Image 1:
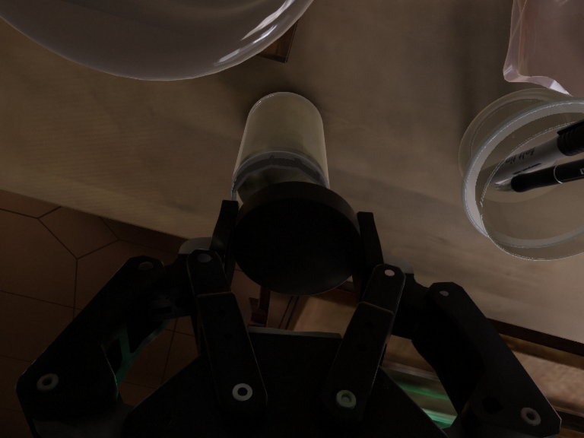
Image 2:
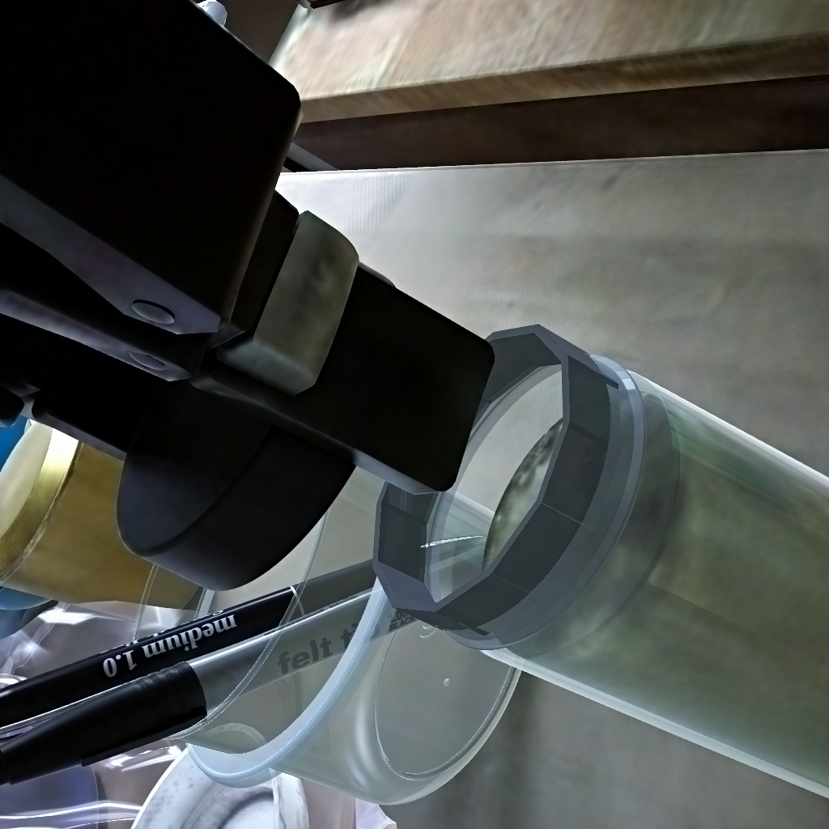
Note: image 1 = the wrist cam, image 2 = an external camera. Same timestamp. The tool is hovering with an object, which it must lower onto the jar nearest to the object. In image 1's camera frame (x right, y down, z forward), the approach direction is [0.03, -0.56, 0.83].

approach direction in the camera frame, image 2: [0.79, 0.42, 0.45]
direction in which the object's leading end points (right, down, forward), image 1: [0.03, -0.59, 0.80]
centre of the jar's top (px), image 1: (278, 208)
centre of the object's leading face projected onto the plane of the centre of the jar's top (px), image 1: (298, 202)
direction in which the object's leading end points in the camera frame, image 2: [0.78, 0.46, 0.43]
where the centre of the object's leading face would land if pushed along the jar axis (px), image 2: (423, 495)
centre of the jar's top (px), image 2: (465, 464)
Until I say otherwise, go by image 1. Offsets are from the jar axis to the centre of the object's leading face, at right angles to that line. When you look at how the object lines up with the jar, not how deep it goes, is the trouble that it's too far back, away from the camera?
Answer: No
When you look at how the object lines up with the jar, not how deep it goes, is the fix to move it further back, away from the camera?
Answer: Yes
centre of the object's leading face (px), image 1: (297, 232)
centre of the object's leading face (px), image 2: (292, 429)
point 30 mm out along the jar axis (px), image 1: (274, 247)
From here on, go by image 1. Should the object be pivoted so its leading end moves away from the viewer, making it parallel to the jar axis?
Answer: yes
